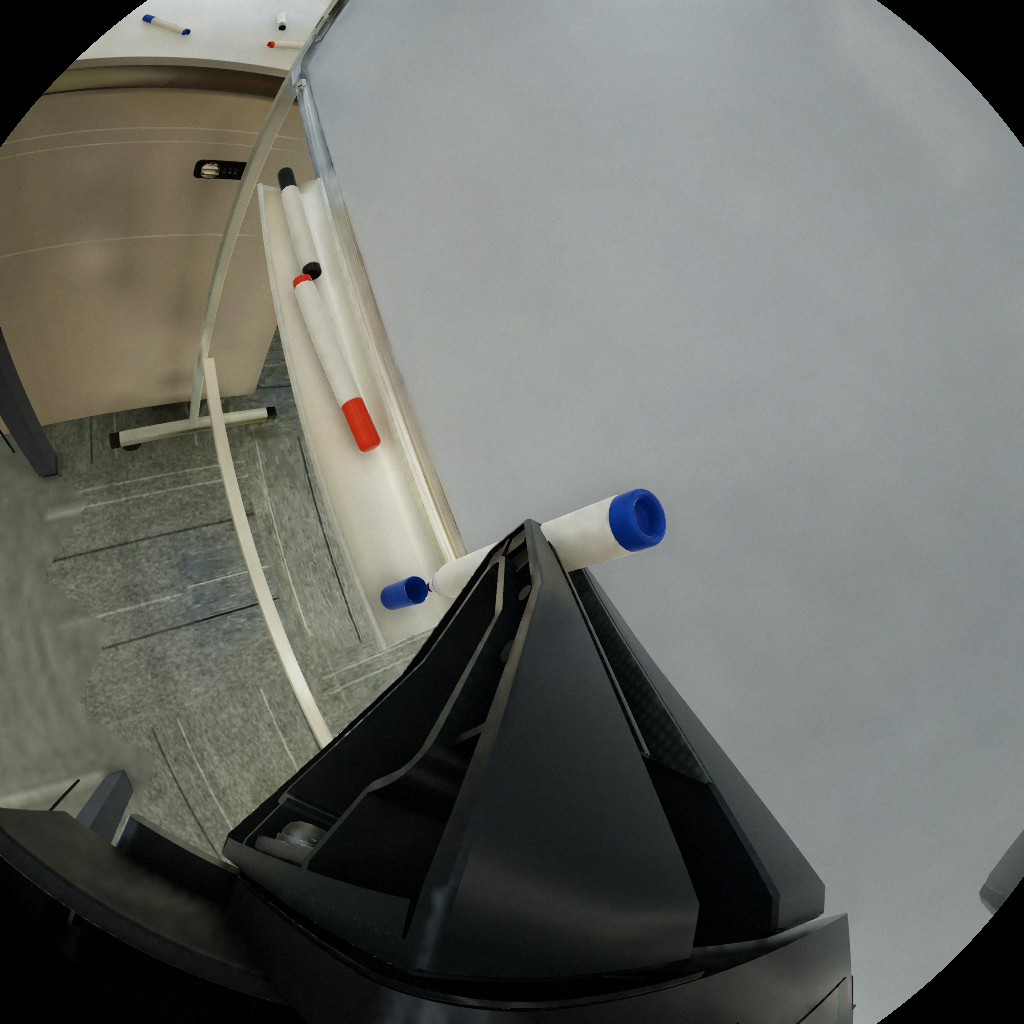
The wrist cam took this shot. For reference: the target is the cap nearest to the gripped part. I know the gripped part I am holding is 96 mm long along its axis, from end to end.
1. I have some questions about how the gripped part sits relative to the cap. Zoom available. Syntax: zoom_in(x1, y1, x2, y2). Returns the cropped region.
zoom_in(370, 530, 490, 650)
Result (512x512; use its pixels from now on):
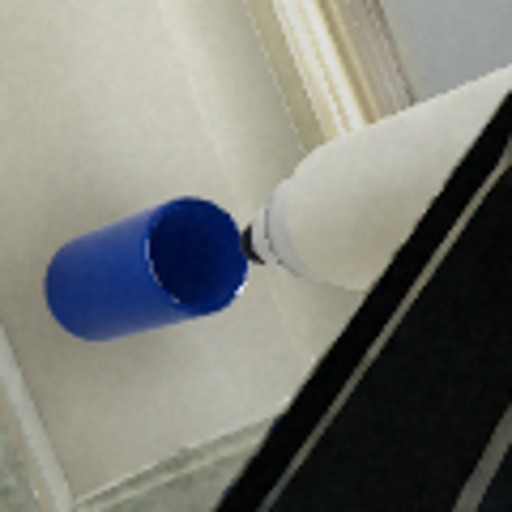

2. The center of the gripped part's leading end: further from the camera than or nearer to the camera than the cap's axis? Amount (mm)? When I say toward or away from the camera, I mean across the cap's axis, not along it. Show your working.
Leading end at (248, 246), cap at (196, 254)
Gap along the axis ≈ 11.9 mm
Pushed straight in, it lands at (182, 267)
Its miss has a component of 18.0 px nearer to the camera
Scale that way ≈ 10.05 px/mm
Offset = 18.0 / 10.05 = 1.8 mm
Answer: 1.8 mm nearer

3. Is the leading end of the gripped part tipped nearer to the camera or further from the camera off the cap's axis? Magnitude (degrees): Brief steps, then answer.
If it were straight, the gripped part would be seen about 31° from end-on
It's seen about 23° from end-on
Its tail end leans 31 - 23 = 8° nearer to the camera, so its leading end points further from the camera
Answer: 8 degrees further

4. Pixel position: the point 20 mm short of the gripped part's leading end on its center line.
(351, 215)

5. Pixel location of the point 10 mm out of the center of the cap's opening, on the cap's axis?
(252, 236)

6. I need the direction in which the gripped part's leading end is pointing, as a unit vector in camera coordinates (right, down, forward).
[-0.54, 0.26, 0.80]

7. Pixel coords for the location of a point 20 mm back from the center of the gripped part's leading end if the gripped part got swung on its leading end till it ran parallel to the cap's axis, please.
(382, 203)
